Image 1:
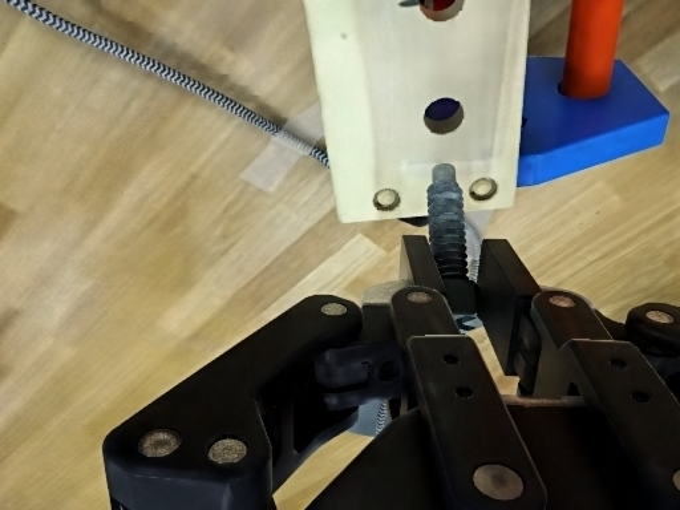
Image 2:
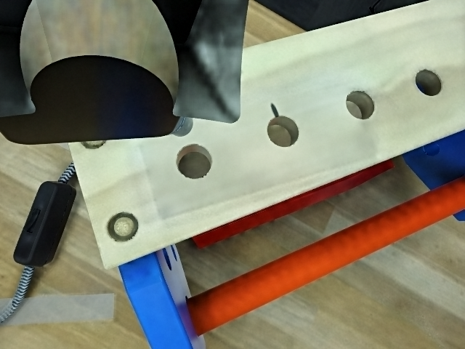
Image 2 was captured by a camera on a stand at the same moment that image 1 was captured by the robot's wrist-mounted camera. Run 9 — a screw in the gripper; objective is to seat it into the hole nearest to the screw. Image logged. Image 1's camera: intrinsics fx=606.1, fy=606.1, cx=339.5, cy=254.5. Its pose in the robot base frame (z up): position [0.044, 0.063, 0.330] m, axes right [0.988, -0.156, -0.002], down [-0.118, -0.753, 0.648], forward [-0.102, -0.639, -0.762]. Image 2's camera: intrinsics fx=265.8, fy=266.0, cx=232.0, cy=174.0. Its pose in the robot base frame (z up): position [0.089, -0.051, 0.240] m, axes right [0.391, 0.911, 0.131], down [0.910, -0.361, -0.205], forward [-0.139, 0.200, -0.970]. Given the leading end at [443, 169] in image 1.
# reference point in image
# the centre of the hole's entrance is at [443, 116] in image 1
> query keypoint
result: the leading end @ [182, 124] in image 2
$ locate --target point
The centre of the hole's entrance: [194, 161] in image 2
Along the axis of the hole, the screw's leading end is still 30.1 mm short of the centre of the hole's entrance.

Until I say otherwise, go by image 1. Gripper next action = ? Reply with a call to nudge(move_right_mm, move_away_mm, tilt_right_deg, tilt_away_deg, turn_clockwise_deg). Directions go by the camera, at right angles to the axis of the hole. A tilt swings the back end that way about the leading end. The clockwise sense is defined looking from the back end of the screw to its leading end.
nudge(4.4, -1.2, 9, -23, 0)
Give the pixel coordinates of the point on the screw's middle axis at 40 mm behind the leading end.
[450, 286]
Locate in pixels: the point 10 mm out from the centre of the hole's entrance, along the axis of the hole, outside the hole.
[447, 130]
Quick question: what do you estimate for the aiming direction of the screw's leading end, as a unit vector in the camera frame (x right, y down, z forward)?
[0.03, -0.91, 0.42]
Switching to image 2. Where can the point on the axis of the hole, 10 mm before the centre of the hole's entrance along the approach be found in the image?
[194, 154]
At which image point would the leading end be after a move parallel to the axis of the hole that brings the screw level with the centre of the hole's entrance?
[186, 153]
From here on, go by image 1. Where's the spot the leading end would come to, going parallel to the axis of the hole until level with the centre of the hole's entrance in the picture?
[432, 123]
